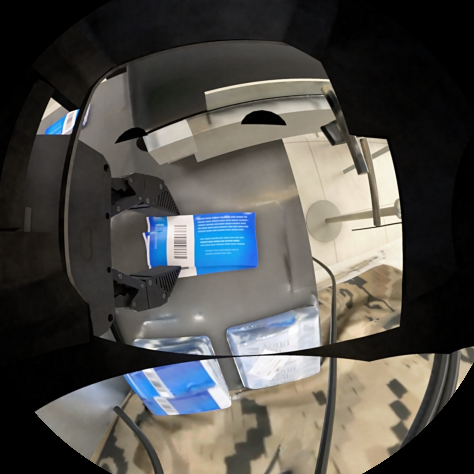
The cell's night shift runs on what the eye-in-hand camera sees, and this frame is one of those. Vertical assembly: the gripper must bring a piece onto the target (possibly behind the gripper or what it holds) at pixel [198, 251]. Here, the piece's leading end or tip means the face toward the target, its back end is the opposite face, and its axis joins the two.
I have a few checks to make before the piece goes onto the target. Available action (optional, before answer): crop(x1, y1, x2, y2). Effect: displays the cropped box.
crop(100, 120, 330, 350)
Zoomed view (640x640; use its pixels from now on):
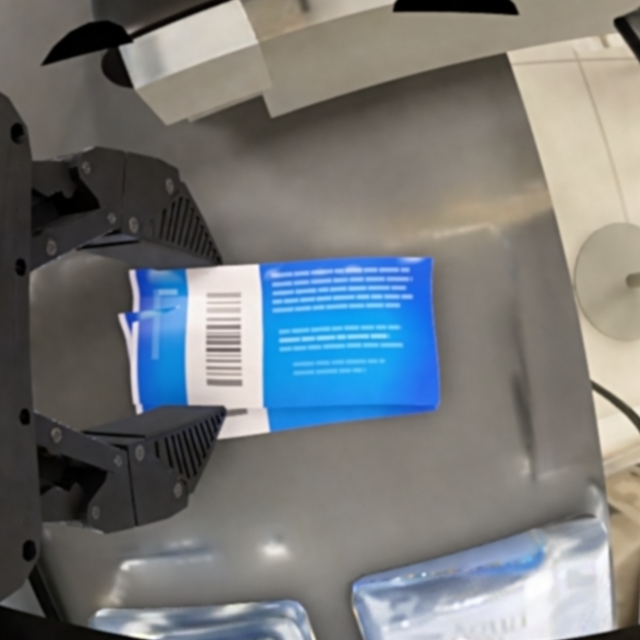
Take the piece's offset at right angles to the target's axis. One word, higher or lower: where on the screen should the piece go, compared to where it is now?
lower
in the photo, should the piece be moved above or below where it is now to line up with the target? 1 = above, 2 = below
2
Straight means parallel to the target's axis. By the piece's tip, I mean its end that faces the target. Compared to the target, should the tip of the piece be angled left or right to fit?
Left.
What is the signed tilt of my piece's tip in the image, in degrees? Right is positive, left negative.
5°
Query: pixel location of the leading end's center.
[273, 344]
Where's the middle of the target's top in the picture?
[273, 367]
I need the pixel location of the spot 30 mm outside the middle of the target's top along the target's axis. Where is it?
[259, 374]
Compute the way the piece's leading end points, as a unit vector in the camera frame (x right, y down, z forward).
[0.03, 0.00, 1.00]
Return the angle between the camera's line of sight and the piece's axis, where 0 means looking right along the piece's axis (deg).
14°
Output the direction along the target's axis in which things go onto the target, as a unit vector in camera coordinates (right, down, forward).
[-0.05, 0.00, 1.00]
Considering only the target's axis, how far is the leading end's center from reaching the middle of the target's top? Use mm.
Can't tell exactly when looking along the axis: roughly 0 to 17 mm. A side view would settle it.
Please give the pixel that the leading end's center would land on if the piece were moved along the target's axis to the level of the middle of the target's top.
[275, 343]
